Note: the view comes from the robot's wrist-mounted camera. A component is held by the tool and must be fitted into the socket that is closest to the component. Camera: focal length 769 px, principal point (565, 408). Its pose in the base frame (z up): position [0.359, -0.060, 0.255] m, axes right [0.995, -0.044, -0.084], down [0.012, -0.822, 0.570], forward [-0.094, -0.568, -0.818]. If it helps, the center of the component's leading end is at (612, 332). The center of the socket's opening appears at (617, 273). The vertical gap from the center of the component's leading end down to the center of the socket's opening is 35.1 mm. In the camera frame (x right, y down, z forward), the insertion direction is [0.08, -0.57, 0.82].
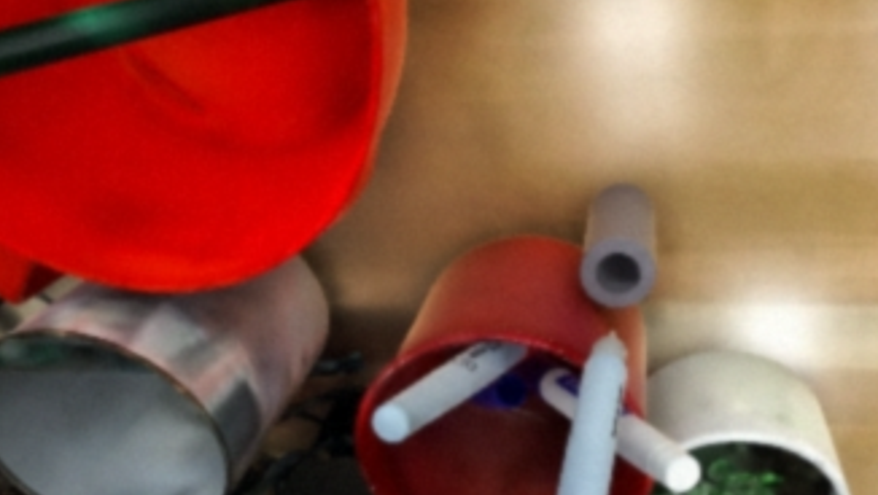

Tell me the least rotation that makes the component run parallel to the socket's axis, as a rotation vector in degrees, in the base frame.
[-9, 5, 0]
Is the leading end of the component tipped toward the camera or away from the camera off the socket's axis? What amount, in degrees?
toward, 9.4 degrees
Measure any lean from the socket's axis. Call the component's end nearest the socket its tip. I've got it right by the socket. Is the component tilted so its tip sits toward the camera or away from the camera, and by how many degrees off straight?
Tip toward the camera, 9.4°
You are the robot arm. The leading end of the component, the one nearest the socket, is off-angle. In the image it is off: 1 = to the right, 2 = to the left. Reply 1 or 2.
1
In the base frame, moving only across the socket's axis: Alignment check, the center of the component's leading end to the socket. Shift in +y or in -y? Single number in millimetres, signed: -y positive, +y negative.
-0.1
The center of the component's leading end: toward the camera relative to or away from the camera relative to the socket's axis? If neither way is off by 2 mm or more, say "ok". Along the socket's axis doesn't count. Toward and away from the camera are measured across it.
ok
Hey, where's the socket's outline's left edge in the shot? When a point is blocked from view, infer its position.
(595, 272)
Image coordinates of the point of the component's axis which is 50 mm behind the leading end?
(585, 479)
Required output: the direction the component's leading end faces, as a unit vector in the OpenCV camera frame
[0.16, -0.69, 0.71]
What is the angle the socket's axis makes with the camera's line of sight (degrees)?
24.8 degrees
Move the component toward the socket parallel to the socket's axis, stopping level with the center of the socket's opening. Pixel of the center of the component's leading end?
(616, 274)
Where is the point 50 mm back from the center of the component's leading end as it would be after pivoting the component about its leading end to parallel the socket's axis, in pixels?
(604, 452)
